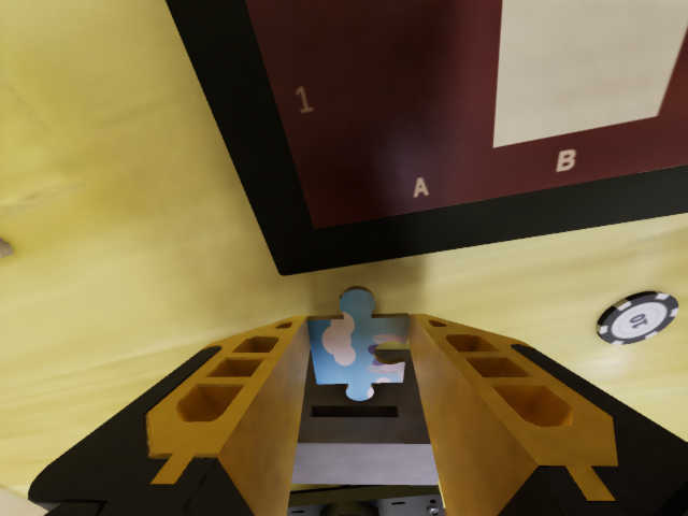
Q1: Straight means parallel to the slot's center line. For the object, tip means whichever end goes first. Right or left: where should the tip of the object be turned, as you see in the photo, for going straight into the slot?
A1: left

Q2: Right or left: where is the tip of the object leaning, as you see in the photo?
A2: right

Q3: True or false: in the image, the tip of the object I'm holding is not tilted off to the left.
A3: True

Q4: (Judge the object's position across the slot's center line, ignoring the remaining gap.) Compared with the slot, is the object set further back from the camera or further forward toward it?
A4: Further back

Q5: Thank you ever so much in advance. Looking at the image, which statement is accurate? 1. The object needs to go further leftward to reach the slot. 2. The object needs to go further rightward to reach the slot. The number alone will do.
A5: 1

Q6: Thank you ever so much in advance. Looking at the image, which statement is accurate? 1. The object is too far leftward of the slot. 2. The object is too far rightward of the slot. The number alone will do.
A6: 2

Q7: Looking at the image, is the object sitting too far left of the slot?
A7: No
